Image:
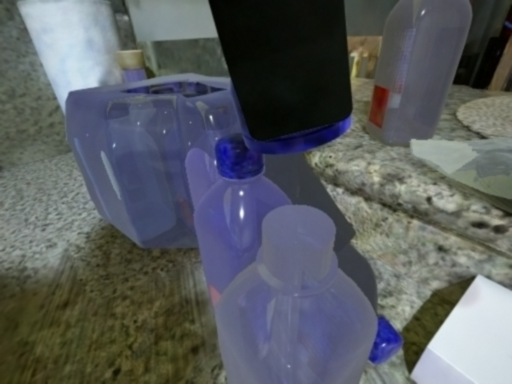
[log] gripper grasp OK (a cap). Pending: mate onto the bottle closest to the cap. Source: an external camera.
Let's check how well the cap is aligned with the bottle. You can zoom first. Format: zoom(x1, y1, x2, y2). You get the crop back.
zoom(200, 90, 400, 290)
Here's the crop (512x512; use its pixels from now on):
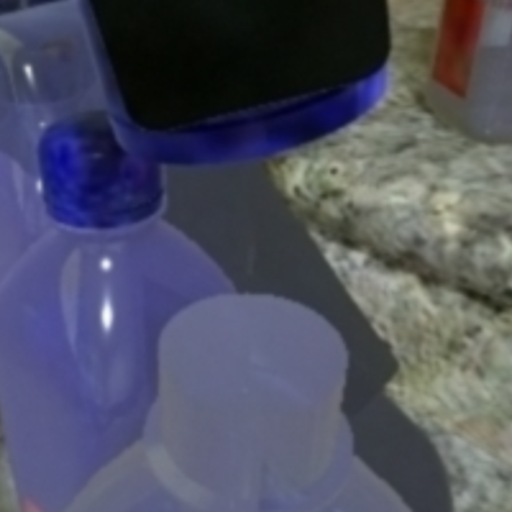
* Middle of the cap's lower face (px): x=245, y=100
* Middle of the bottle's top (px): x=250, y=346
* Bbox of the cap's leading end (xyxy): [117, 49, 389, 165]
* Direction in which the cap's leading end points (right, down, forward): [0.26, 0.81, 0.52]
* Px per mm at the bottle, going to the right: 7.3
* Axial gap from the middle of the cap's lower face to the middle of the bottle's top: 35 mm
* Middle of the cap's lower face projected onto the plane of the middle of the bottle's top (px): x=235, y=339
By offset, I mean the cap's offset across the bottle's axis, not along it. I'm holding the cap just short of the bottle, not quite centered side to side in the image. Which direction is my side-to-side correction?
Rightward.
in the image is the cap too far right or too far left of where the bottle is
too far left
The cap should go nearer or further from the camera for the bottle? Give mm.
Nearer, 1 mm.
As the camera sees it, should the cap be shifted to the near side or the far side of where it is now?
the near side
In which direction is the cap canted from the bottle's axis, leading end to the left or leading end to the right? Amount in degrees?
Right, 12°
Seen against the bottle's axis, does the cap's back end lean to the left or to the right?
Left
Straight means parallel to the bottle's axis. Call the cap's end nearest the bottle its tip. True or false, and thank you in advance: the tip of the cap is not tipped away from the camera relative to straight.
False
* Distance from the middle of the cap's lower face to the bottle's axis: 2 mm
